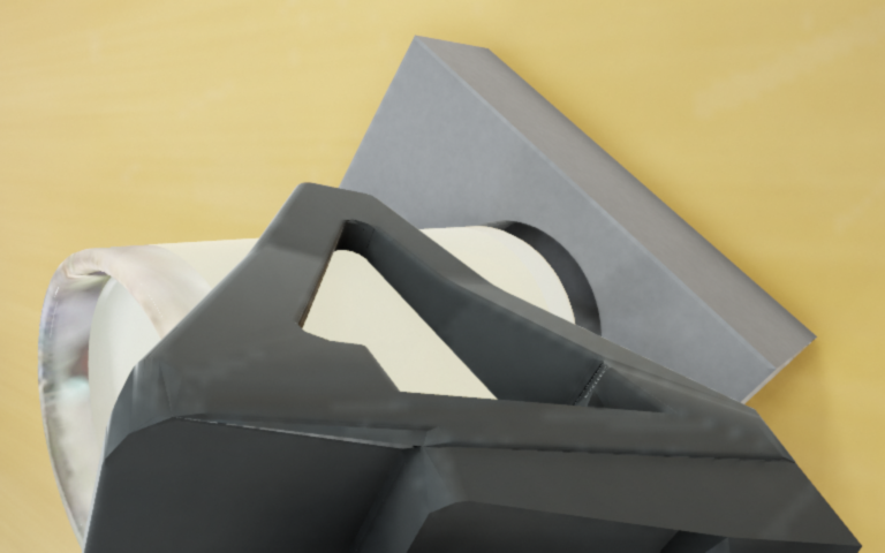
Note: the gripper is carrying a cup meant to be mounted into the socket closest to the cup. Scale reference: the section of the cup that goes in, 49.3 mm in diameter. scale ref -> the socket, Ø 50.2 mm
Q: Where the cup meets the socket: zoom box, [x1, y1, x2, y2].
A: [310, 140, 720, 550]
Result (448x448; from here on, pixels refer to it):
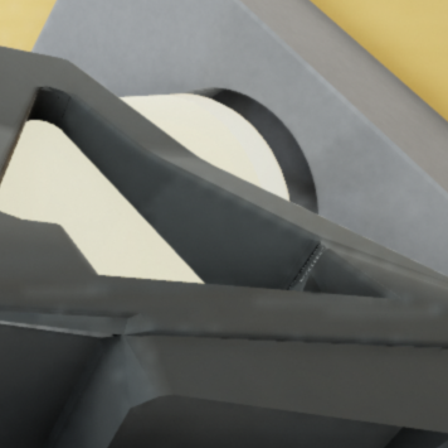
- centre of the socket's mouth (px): (214, 201)
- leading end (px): (198, 207)
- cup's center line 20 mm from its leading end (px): (132, 227)
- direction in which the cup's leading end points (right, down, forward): [0.67, -0.13, 0.73]
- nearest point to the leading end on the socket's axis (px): (188, 210)
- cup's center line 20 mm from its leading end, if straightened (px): (136, 226)
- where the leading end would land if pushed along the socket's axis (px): (224, 198)
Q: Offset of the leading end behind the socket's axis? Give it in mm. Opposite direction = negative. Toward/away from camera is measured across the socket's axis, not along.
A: -2.8
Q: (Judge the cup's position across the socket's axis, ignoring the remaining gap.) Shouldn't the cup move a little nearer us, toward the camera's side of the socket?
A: No
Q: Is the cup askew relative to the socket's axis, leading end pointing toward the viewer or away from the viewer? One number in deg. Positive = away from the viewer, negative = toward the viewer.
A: -3
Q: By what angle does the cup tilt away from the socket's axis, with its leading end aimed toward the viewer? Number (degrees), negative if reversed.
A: 3
